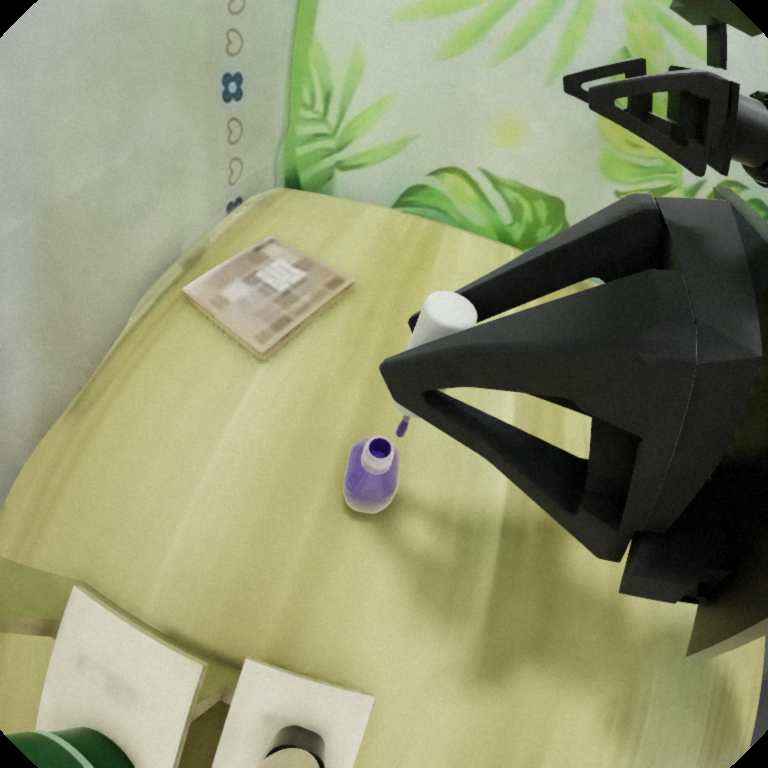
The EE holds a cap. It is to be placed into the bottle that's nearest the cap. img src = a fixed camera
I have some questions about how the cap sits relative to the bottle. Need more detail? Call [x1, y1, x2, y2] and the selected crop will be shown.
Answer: [350, 390, 450, 490]
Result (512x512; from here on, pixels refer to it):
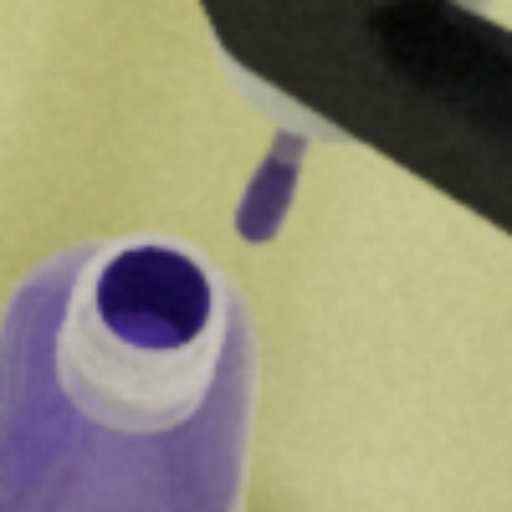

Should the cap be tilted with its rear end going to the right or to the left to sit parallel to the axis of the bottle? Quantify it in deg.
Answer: Left, 1°

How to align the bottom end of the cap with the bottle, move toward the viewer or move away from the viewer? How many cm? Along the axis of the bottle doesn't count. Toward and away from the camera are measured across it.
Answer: Toward, 0.56 cm

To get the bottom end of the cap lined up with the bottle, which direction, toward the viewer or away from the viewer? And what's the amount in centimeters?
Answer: Toward, 0.56 cm

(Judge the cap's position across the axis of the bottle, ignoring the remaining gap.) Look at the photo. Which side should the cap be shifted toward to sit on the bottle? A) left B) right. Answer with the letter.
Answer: A

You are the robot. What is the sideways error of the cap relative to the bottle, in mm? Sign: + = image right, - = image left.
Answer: +5.7 mm
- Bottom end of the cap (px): (255, 227)
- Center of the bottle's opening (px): (153, 296)
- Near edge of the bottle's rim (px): (136, 345)
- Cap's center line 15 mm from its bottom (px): (295, 132)
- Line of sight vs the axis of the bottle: 26°
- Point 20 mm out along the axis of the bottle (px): (191, 177)
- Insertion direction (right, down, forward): [-0.14, 0.58, 0.81]
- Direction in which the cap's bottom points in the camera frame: [-0.16, 0.58, 0.80]
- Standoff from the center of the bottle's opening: 0.60 cm
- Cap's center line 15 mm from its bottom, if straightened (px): (292, 132)
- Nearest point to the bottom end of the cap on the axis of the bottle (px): (164, 263)
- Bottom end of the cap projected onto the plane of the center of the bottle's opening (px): (241, 261)
